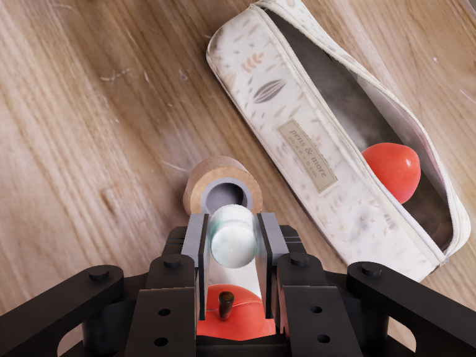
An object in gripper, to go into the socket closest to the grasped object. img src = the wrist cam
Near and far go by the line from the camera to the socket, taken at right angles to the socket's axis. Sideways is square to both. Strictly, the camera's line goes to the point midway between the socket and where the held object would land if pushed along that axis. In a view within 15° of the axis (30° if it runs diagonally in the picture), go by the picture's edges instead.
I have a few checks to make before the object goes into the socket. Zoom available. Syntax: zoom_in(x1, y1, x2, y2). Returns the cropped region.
zoom_in(180, 140, 310, 270)
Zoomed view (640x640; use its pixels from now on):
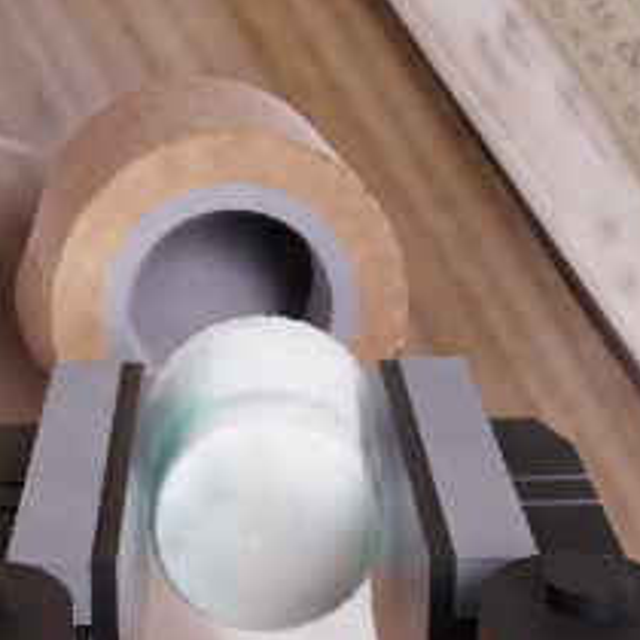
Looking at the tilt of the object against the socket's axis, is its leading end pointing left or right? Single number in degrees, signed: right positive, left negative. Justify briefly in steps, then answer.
Leading end at (261, 428)
10 mm back along its center line: (264, 475)
If it were straight, that would be at (279, 472)
The difference has a component of 15.6 px left
At about 13.54 px/mm, that's 15.6 / 13.54 = 1.2 mm
Its rear end leans asin(1.2 / 10) = 7° that way, so its leading end points right
So: +7
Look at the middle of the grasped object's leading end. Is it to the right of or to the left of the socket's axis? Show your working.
Leading end at (261, 428), socket at (230, 310)
Gap along the axis ≈ 32.9 mm
Pushed straight in, it lands at (214, 314)
Its miss has a component of 15.9 px left
Scale that way ≈ 10.59 px/mm
Offset = 15.9 / 10.59 = 1.5 mm
So: Left
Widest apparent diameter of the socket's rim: 208 px
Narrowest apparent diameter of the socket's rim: 197 px
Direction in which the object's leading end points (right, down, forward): [-0.03, -0.24, 0.97]
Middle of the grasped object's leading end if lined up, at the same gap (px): (280, 423)
